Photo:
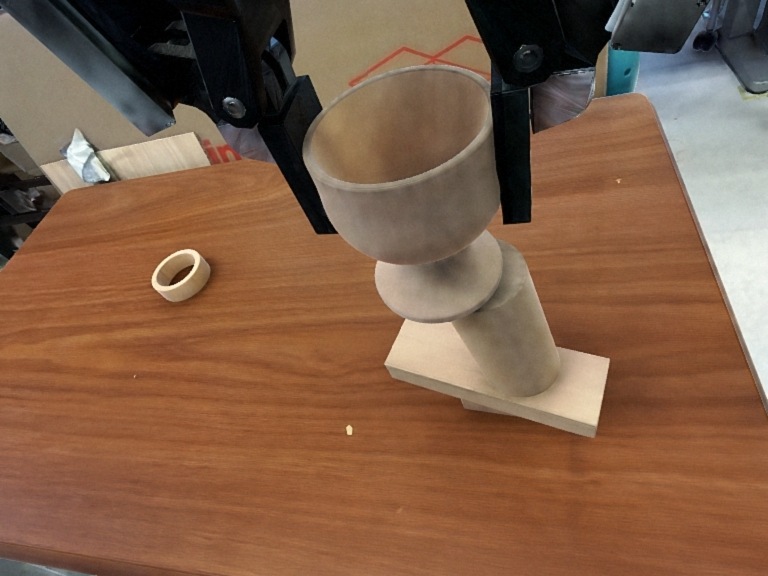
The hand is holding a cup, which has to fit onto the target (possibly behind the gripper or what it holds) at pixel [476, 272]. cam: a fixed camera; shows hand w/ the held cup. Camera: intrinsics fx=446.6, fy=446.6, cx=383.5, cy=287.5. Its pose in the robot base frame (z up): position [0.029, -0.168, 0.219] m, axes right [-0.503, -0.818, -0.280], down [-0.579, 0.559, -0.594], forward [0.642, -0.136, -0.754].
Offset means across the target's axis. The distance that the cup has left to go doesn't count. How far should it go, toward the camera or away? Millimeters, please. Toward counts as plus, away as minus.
+2.7 mm
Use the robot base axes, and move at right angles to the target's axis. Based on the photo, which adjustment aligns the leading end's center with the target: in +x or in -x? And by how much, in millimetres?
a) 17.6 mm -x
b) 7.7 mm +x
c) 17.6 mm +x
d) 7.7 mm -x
d
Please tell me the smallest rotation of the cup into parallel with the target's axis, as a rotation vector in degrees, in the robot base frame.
[0, 2, 0]
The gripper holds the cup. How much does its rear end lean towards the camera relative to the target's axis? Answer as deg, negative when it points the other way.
1
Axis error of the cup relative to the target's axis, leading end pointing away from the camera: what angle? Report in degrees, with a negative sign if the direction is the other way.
1
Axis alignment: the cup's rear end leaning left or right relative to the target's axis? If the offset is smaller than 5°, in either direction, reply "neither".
neither
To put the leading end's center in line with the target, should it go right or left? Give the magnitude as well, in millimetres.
right, 11.9 mm
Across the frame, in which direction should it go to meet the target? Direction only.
right
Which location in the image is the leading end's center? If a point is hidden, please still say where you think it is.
(438, 271)
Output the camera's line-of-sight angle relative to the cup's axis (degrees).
39°
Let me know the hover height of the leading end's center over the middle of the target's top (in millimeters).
1.7 mm
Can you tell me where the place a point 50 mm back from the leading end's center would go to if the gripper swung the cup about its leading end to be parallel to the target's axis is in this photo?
(399, 145)
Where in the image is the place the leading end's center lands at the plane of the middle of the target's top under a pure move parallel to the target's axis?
(439, 275)
